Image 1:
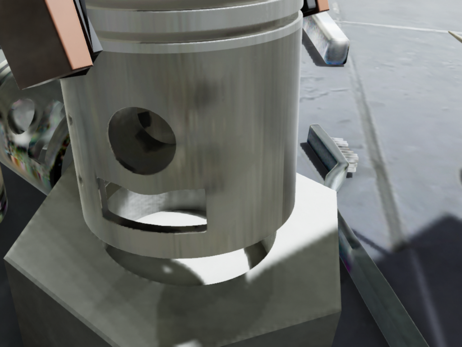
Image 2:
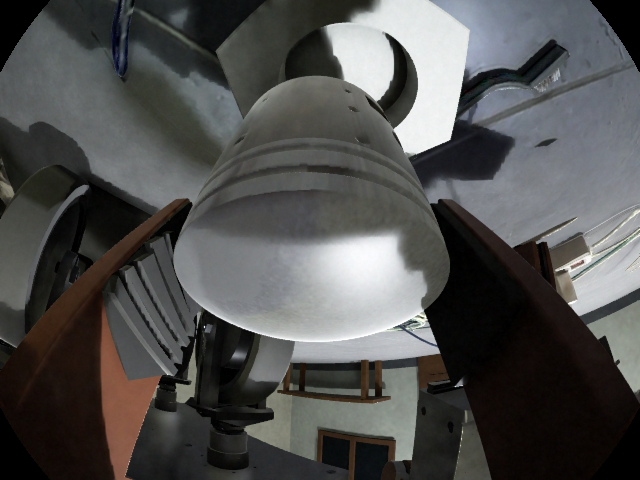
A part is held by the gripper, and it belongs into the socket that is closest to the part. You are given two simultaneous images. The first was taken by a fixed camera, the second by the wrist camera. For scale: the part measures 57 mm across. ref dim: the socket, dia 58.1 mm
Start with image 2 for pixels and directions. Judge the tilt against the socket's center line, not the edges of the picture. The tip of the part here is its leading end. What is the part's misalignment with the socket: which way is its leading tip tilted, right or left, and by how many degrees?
Left, 2 degrees

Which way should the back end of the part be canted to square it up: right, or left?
It should be canted left.

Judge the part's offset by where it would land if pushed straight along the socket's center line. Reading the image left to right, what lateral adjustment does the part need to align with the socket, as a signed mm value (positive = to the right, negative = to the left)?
+13 mm

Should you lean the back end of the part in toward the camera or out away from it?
away

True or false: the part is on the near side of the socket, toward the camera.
False

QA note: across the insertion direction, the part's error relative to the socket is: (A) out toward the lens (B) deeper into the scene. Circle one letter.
B

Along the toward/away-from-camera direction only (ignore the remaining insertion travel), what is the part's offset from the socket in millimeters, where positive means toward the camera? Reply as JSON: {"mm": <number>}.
{"mm": -14}
